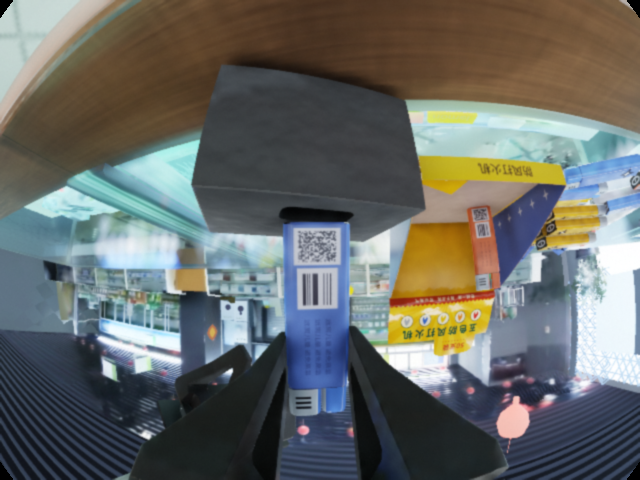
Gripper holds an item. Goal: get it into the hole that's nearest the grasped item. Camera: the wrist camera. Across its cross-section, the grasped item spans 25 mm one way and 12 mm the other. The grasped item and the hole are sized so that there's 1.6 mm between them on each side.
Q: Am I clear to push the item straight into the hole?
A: Not yet. Swing the item's back end 14.8° toward the viewer, pivoting on its leading end. Twist it 11.4° clockwise, as seen from its back end. Then guide it straight in.

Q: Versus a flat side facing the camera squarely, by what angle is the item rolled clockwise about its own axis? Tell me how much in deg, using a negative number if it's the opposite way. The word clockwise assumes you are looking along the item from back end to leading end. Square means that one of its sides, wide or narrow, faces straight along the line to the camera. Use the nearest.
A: 4.5

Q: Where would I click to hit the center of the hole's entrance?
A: [316, 215]

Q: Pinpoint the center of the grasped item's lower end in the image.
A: [315, 222]

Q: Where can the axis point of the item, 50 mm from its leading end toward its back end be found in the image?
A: [316, 346]

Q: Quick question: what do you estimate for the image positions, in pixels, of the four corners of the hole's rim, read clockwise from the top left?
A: [282, 205], [357, 212], [342, 224], [276, 218]

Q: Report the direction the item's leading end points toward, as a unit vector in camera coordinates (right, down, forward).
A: [-0.01, -1.00, -0.02]

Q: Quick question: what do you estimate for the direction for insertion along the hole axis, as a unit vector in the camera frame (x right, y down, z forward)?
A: [-0.01, -0.97, 0.23]

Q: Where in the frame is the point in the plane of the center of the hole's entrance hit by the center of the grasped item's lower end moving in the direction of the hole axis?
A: [315, 215]

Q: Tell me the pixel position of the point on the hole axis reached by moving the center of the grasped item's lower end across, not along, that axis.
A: [316, 222]
